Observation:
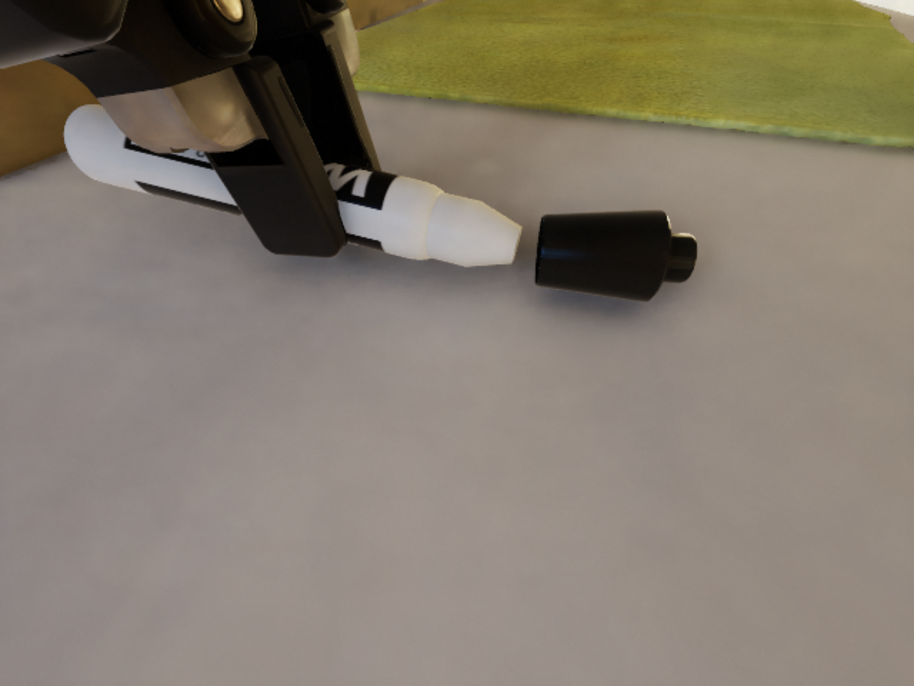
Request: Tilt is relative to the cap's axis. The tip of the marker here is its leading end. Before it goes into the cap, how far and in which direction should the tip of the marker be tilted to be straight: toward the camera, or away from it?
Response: 4° away from the camera

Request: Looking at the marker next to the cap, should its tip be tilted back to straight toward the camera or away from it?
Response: Its tip should be tilted back away from the camera.

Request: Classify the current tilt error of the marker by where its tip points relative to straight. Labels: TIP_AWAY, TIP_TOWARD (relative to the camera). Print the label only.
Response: TIP_TOWARD

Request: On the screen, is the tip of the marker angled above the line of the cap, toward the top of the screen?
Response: No

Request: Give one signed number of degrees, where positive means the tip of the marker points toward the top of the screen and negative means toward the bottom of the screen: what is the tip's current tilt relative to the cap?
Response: -10

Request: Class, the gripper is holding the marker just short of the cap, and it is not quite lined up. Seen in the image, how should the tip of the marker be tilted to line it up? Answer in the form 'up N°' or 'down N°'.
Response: up 10°

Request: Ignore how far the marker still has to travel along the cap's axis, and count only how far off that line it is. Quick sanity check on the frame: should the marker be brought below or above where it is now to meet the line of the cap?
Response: Below
